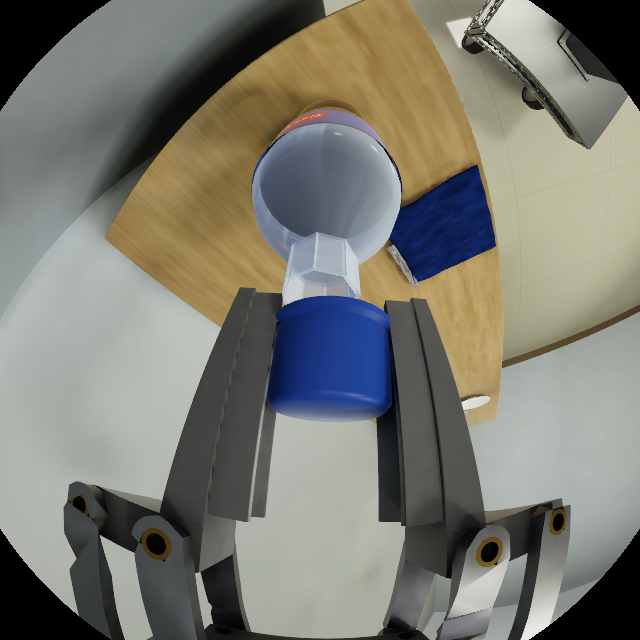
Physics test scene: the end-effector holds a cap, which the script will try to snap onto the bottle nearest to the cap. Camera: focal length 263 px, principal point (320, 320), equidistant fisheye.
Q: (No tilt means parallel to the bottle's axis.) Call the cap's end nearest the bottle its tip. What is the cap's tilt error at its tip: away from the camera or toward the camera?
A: The tip is off by 6° toward the camera.
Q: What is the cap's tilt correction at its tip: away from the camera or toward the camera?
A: The tip needs 6° away from the camera.
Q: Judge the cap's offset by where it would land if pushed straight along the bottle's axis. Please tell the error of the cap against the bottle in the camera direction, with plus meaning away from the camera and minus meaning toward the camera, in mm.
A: -7 mm
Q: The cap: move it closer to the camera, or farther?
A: Farther
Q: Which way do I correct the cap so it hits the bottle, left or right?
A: left
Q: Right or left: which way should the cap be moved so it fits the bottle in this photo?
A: left
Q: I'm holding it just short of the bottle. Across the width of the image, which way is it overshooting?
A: To the right.
